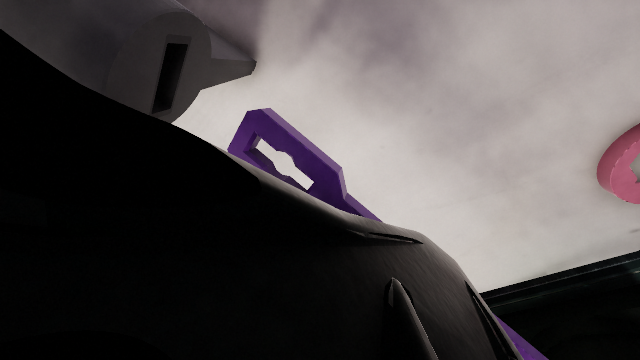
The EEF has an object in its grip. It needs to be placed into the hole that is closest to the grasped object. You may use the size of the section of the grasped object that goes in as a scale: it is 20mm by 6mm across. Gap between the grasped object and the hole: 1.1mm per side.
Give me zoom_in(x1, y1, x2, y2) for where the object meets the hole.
zoom_in(50, 0, 360, 310)
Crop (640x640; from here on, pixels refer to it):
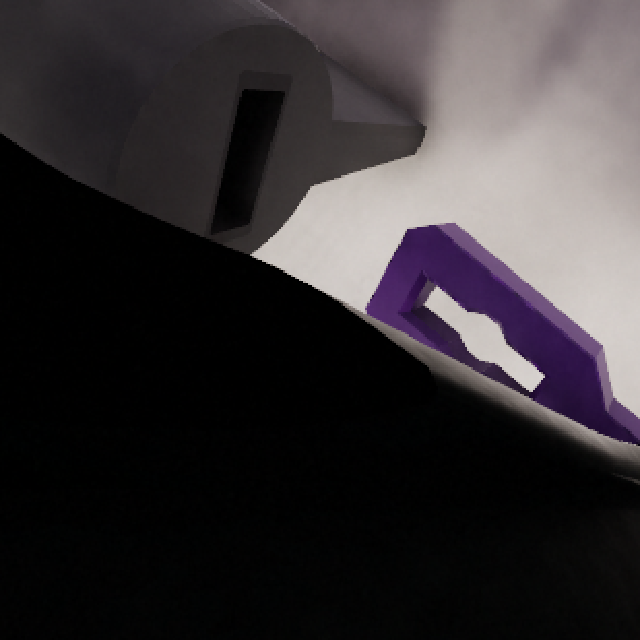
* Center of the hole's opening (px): [246, 165]
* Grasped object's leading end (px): [396, 267]
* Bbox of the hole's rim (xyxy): [208, 88, 285, 235]
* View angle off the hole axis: 60.2°
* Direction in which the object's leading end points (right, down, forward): [-0.77, -0.64, -0.01]
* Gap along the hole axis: 26 mm
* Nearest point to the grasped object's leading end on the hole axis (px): [402, 269]
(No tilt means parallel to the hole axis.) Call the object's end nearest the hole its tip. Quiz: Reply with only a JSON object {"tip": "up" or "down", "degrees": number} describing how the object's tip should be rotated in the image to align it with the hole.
{"tip": "down", "degrees": 6.1}
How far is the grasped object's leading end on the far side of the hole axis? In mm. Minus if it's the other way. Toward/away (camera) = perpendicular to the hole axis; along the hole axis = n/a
-4
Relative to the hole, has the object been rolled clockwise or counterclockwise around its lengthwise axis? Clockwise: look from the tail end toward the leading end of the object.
Clockwise
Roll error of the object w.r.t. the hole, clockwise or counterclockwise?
Clockwise
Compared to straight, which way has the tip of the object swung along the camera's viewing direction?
Away from the camera
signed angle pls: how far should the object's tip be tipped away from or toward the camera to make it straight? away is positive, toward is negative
-8.7°
